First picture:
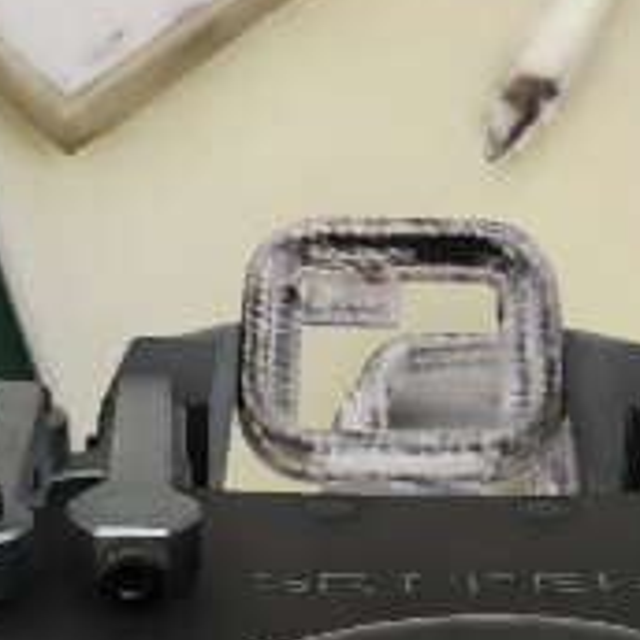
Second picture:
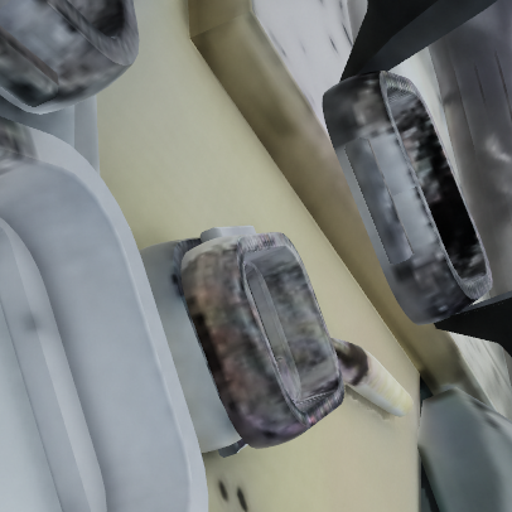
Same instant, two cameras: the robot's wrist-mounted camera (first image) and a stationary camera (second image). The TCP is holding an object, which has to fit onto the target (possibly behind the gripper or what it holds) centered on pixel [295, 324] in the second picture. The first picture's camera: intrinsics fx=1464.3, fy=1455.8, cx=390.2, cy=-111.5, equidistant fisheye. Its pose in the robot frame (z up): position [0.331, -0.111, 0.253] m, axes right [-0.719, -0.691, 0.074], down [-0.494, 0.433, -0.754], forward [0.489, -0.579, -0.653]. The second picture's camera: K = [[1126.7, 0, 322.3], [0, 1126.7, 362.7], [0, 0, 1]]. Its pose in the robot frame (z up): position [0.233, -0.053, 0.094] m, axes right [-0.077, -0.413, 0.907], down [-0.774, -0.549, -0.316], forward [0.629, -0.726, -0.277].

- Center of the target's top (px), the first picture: [481, 447]
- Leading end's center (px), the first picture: [400, 363]
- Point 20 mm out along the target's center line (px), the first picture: [496, 391]
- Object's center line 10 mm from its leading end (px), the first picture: [402, 334]
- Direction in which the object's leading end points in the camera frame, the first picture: [-0.04, 0.71, 0.70]
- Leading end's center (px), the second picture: [387, 207]
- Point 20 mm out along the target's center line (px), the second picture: [383, 292]
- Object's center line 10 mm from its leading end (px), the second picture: [432, 187]
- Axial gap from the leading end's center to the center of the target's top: 27 mm
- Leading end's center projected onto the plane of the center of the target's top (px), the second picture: [270, 252]
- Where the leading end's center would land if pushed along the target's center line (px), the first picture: [387, 440]
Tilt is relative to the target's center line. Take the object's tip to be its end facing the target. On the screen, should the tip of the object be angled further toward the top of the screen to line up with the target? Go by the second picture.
Yes
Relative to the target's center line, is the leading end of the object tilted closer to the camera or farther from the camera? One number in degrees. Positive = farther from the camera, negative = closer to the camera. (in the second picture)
4
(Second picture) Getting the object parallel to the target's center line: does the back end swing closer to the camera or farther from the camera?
Farther
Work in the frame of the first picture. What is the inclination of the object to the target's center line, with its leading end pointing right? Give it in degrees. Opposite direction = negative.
1
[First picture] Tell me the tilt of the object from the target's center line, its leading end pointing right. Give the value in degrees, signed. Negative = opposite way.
1
